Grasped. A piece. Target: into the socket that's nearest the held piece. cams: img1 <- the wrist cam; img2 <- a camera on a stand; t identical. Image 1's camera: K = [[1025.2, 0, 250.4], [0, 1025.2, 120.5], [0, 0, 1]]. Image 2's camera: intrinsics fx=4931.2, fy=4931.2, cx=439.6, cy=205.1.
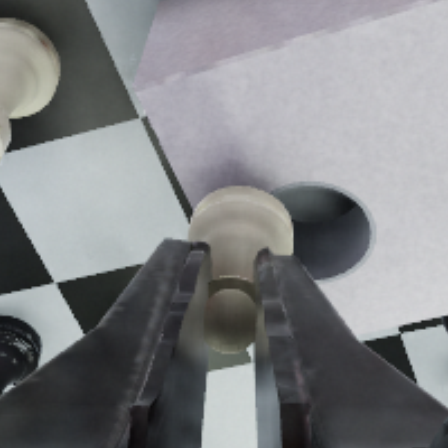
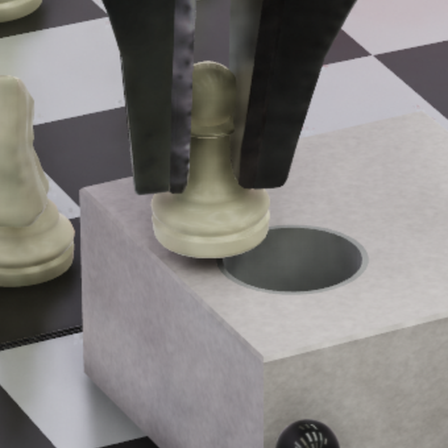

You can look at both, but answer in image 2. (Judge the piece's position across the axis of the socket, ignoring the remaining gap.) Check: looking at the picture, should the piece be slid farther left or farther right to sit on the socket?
Farther right

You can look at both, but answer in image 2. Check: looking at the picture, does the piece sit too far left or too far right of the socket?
Too far left

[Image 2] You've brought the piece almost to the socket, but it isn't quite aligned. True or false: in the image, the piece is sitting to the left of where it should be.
True

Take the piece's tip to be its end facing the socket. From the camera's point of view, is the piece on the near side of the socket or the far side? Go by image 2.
The far side.
